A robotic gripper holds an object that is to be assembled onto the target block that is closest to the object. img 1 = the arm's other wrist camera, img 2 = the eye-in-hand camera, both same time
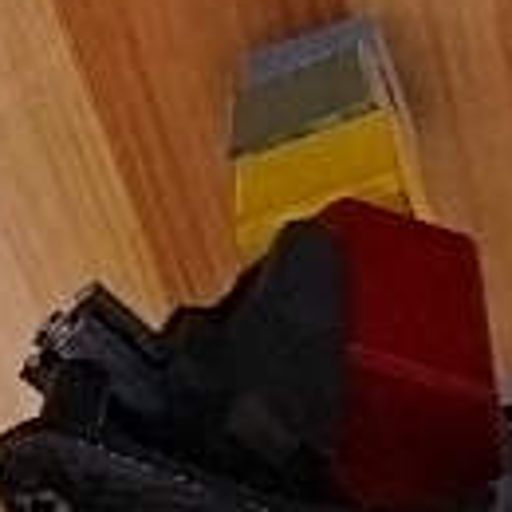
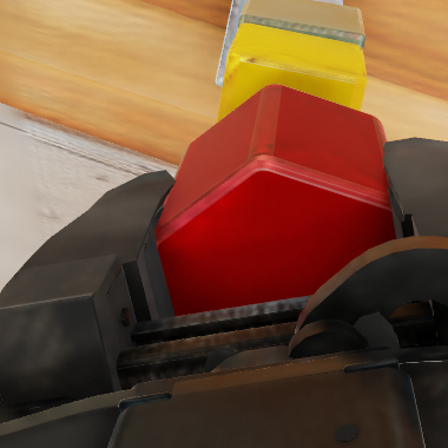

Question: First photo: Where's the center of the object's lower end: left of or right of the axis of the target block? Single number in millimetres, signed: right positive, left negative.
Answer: 3
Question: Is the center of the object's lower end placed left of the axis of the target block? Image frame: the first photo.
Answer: no
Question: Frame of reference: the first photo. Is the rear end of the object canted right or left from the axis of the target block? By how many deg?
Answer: left, 3°
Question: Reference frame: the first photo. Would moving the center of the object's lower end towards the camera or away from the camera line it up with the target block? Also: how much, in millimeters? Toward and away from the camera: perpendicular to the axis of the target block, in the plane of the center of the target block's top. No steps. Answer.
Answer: away, 4 mm
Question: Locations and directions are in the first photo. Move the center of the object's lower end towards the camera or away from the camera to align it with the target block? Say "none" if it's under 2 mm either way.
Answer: away
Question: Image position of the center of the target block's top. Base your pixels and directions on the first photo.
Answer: (346, 276)
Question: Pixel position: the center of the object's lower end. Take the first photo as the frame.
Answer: (366, 310)
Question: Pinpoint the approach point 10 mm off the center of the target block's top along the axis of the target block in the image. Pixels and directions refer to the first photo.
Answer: (348, 308)
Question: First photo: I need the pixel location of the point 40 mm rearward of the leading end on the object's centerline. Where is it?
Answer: (367, 472)
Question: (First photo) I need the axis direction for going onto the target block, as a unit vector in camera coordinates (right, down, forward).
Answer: [-0.03, -0.56, 0.83]
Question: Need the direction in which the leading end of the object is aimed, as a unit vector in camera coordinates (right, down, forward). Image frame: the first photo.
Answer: [0.01, -0.57, 0.82]
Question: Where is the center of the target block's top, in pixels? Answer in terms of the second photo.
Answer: (284, 134)
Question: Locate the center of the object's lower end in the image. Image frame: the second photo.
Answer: (292, 187)
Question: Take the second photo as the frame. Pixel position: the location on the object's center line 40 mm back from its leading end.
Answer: (286, 289)
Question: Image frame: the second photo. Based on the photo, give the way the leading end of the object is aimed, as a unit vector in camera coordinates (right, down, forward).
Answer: [0.03, -0.32, 0.95]
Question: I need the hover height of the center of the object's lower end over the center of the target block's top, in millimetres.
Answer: 17 mm
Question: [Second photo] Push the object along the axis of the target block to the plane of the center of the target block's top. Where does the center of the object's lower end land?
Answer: (295, 153)
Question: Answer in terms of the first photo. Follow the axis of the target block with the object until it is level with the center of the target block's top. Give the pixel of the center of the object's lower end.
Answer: (360, 255)
